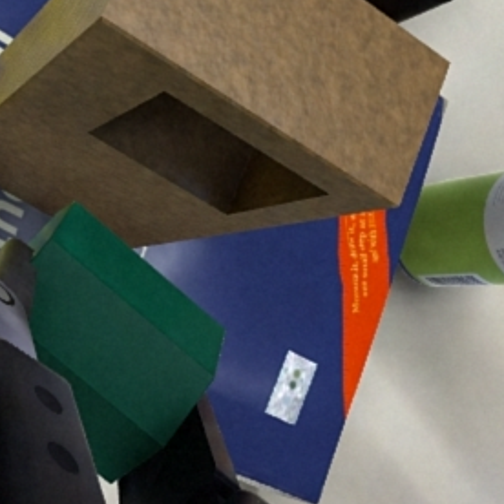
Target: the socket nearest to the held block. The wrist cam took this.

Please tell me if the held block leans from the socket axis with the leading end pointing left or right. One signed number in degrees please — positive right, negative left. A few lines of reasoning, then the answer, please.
Leading end at (140, 267)
20 mm back along its center line: (80, 344)
If it were straight, that would be at (101, 357)
The difference has a component of 24.8 px left
At about 5.0 px/mm, that's 24.8 / 5.0 = 5.0 mm
Its rear end leans asin(5.0 / 20) = 14° that way, so its leading end points right
Answer: 14
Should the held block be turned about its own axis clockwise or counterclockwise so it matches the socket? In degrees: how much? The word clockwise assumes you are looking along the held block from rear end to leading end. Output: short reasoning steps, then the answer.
Across its leading end, its midline runs from (66, 205) to (212, 329)
Matched to the socket, that would run from (70, 204) to (206, 328)
So it's rolled about 8° counterclockwise
Answer: clockwise, 8°
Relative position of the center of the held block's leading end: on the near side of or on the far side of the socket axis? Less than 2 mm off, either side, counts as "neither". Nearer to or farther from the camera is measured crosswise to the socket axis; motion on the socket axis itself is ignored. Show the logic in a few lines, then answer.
Leading end at (140, 267), socket at (199, 161)
Gap along the axis ≈ 29.2 mm
Pushed straight in, it lands at (192, 146)
Its miss has a component of 11.4 px to the near side
Scale that way ≈ 1.76 px/mm
Offset = 11.4 / 1.76 = 6.5 mm
Answer: near side
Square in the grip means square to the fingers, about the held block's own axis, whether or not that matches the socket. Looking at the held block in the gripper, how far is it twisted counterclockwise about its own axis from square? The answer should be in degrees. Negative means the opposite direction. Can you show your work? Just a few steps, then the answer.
Across its leading end, its midline runs from (66, 205) to (212, 329)
Square in the fingers, that would run from (68, 204) to (209, 329)
So it's rolled about 3° counterclockwise
Answer: 3
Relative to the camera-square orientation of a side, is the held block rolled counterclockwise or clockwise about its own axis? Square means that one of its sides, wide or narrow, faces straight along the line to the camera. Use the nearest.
clockwise
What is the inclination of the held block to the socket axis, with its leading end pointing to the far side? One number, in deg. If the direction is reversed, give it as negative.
0
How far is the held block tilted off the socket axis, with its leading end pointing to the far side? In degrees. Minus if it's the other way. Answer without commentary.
0
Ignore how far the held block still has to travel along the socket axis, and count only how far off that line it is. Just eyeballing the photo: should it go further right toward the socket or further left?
It should go further right.
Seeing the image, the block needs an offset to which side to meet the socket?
The right
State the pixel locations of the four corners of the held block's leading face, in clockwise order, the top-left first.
(58, 210), (76, 198), (229, 330), (195, 328)
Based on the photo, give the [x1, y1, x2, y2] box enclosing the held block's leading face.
[58, 198, 229, 330]
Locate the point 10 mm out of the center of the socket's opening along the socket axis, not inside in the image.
(183, 200)
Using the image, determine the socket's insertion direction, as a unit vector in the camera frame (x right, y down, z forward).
[0.41, -0.88, 0.23]
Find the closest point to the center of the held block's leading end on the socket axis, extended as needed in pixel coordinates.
(149, 279)
